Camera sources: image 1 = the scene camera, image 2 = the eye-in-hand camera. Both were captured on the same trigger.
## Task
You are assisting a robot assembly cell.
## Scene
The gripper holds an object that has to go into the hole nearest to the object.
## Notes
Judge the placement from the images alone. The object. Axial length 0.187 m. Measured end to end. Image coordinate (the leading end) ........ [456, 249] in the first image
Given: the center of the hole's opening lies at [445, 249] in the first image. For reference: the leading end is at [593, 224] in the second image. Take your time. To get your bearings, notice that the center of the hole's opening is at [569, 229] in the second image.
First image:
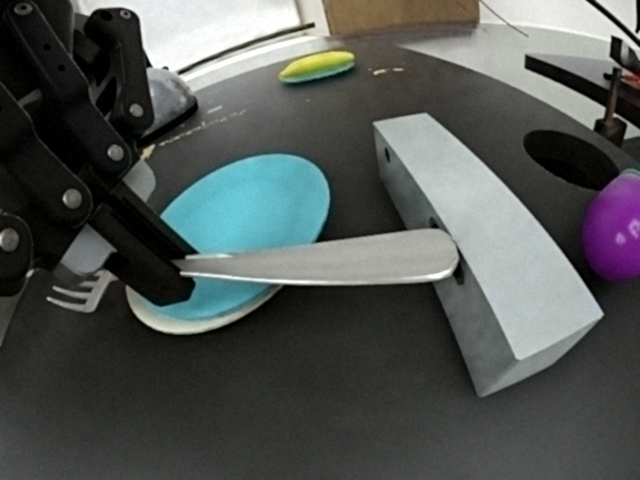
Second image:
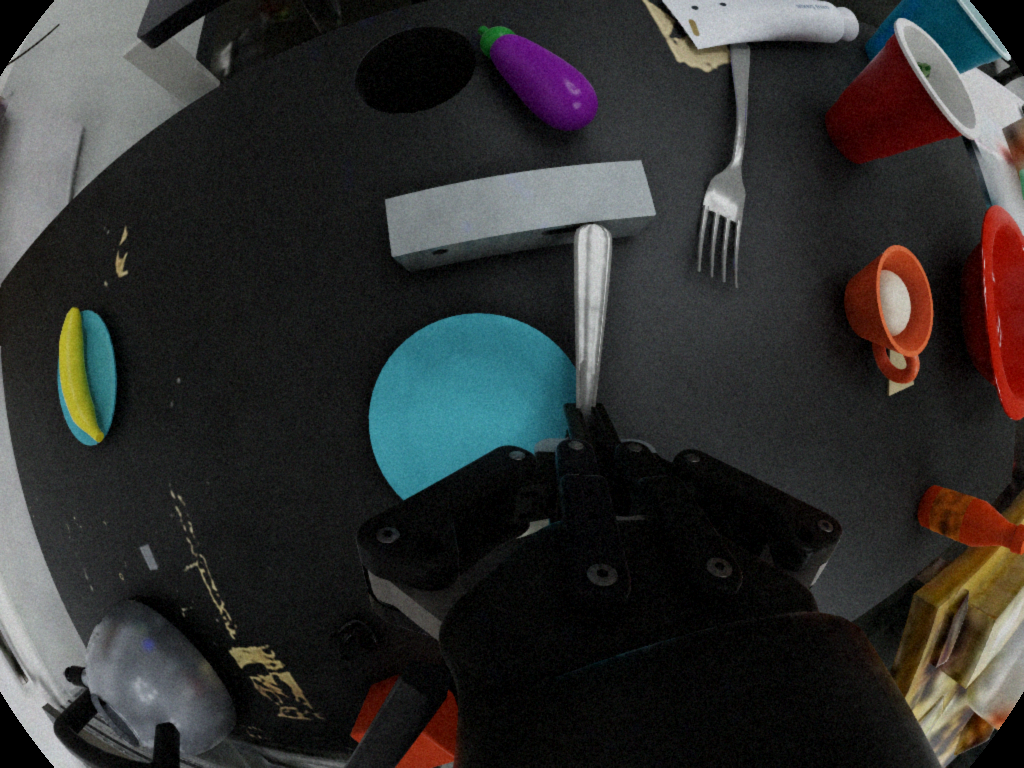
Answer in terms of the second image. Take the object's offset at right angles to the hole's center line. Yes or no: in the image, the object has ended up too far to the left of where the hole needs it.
No
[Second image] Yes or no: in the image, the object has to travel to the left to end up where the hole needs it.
Yes
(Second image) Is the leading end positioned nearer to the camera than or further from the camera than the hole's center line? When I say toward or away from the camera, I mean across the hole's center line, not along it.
Nearer
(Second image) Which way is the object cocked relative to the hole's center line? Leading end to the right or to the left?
Right
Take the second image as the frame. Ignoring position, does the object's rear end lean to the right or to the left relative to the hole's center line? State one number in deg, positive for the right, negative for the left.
-13
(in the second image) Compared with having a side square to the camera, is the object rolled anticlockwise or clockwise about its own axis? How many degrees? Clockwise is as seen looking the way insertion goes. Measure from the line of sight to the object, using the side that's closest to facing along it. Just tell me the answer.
11 degrees clockwise
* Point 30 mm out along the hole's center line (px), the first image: [341, 276]
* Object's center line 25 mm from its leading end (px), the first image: [352, 260]
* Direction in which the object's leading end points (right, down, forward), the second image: [0.05, -0.99, -0.10]
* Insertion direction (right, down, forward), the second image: [-0.18, -0.98, -0.05]
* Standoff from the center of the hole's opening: 2.0 mm
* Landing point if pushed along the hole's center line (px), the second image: [592, 219]
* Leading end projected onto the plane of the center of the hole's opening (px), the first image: [463, 247]
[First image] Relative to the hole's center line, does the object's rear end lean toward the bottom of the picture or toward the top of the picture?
Up
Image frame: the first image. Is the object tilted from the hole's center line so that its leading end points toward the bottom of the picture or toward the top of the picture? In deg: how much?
9 degrees down
